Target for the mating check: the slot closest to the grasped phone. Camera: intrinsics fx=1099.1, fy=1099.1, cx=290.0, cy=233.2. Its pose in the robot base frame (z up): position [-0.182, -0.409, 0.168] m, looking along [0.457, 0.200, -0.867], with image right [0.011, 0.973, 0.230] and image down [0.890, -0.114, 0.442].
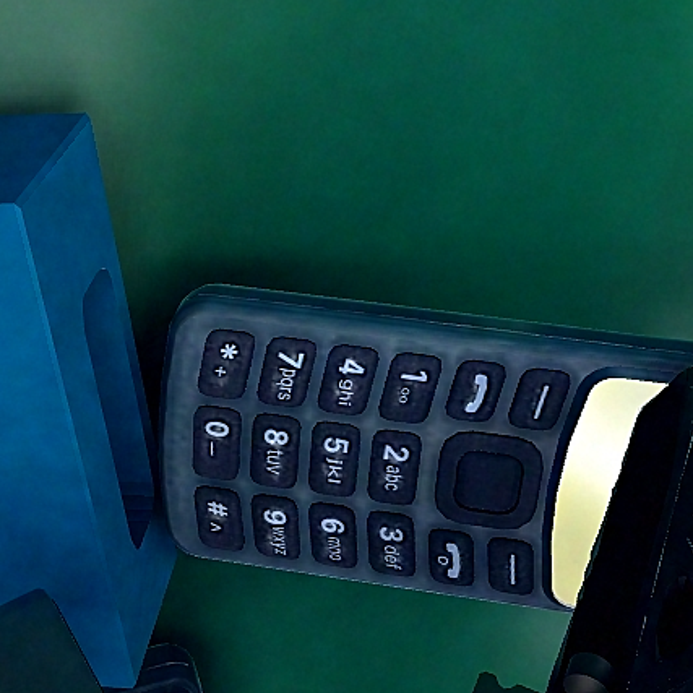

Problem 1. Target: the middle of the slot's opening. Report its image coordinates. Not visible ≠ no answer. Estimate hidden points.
(121, 412)
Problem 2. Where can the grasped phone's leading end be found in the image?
(163, 415)
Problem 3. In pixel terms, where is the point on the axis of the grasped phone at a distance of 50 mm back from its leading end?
(468, 457)
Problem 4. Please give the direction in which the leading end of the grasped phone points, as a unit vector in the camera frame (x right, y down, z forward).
[-0.99, -0.11, 0.12]
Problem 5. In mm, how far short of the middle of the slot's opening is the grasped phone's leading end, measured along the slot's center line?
3 mm
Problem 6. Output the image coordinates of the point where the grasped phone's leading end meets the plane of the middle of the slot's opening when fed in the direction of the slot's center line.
(144, 415)
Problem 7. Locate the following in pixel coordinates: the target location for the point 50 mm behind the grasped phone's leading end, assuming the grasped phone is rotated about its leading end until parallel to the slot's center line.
(471, 421)
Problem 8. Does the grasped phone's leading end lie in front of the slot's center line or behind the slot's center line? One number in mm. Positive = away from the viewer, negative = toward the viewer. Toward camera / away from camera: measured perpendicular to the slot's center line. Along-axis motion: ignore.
12
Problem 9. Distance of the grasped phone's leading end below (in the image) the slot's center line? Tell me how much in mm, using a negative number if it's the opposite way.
0
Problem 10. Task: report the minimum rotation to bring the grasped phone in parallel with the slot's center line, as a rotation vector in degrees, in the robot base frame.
[0, -3, 7]
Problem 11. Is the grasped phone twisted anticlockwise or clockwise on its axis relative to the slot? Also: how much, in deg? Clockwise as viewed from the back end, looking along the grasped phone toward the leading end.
Clockwise, 7 deg
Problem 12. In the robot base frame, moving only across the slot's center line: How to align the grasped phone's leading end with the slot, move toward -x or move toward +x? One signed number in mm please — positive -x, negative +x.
7
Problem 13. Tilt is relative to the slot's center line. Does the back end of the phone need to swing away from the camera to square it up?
No
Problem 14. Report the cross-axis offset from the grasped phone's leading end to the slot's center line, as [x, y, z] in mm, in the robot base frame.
[-7.3, -4.0, 8.2]
